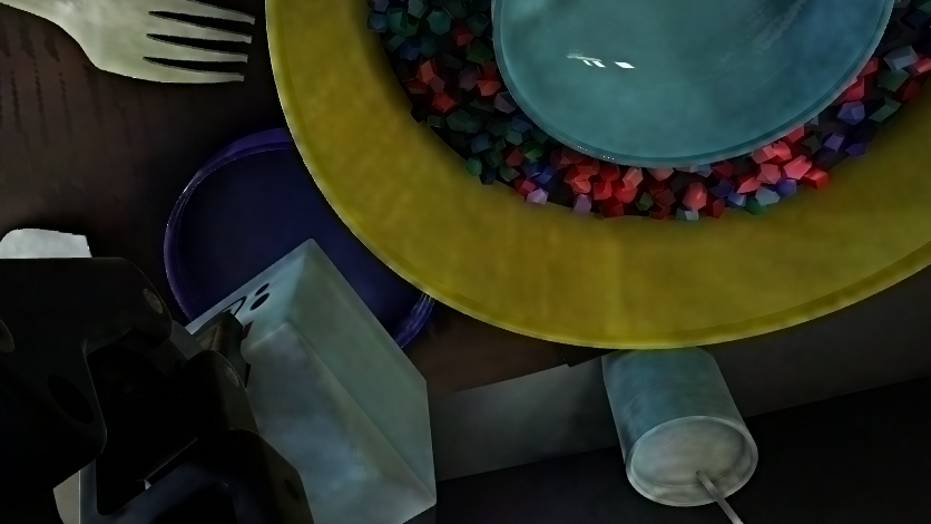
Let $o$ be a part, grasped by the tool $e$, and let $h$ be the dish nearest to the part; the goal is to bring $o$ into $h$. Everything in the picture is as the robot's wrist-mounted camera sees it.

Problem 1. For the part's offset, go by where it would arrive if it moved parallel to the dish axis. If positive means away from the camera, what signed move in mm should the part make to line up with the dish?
+17.5 mm
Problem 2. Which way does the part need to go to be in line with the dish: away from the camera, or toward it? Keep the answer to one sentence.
It needs to go away from the camera.
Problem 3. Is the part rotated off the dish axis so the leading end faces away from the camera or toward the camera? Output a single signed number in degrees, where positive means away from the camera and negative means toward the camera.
15
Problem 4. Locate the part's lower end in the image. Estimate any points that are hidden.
(291, 362)
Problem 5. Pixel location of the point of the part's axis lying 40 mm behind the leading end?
(271, 438)
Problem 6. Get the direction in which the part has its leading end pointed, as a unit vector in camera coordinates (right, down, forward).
[0.10, -0.35, 0.93]
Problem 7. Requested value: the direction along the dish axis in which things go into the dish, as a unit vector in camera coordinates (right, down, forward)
[0.15, -0.57, 0.81]
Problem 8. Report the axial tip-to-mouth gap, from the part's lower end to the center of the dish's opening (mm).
68.7 mm
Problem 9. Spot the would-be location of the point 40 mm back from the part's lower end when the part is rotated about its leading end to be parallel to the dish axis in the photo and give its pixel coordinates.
(263, 475)
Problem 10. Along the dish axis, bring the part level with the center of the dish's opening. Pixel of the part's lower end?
(323, 230)
